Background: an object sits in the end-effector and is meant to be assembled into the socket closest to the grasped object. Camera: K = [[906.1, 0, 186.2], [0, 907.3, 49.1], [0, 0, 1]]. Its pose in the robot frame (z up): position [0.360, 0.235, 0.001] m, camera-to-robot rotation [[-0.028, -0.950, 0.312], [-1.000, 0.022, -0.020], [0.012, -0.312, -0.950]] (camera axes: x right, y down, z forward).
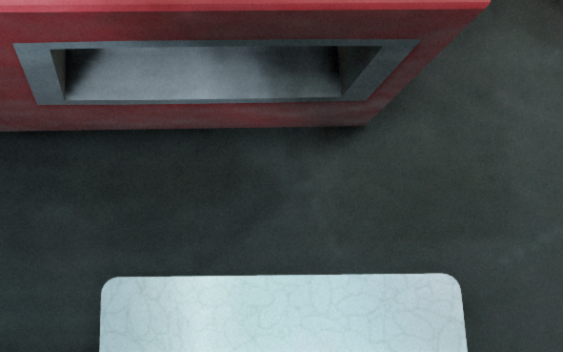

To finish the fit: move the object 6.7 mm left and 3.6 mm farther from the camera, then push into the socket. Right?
No. Tilt the object's tail end 2° farther from the camera, pivoting on its leading end. Roll it 6° clockwise, as seen from its tail end. Then make that move, and push it straight in.
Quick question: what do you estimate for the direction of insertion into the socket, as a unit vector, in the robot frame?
[1.00, 0.00, 0.00]
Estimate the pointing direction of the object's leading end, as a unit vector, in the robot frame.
[1.00, -0.02, -0.04]
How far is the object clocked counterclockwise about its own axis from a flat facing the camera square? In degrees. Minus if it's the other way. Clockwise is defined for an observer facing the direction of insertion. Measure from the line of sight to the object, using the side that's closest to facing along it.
-2
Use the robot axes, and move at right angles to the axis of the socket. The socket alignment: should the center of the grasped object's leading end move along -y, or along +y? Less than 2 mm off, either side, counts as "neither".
+y
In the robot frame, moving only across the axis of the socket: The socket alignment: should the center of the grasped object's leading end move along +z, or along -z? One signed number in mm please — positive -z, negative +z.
4.1
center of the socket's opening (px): (210,75)
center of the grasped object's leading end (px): (275,285)
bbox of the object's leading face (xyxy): [101, 272, 459, 295]
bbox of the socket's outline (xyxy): [49, 45, 384, 101]
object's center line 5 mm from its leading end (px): (276,329)
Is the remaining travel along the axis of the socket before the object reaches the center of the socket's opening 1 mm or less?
no
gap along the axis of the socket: 27.0 mm
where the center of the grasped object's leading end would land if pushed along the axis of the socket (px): (262,64)
